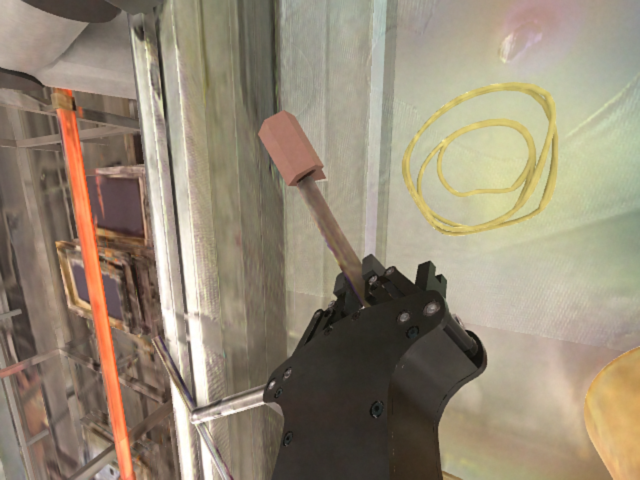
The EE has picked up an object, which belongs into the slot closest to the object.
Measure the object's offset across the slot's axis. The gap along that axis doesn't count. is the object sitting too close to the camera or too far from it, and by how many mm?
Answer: too far from the camera, 4.2 mm
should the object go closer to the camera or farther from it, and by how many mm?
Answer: closer to the camera, 4.2 mm
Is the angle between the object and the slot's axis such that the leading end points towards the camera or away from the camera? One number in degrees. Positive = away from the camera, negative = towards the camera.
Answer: 9.6
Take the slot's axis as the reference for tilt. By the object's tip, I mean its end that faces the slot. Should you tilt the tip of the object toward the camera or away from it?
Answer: toward
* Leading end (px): [303, 180]
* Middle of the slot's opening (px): [306, 176]
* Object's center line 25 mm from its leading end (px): [321, 212]
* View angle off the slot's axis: 73.6°
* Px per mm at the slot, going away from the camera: 0.5
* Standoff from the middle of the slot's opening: 0.6 mm
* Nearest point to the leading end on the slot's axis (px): [306, 177]
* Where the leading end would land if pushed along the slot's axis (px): [303, 180]
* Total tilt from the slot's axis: 9.6°
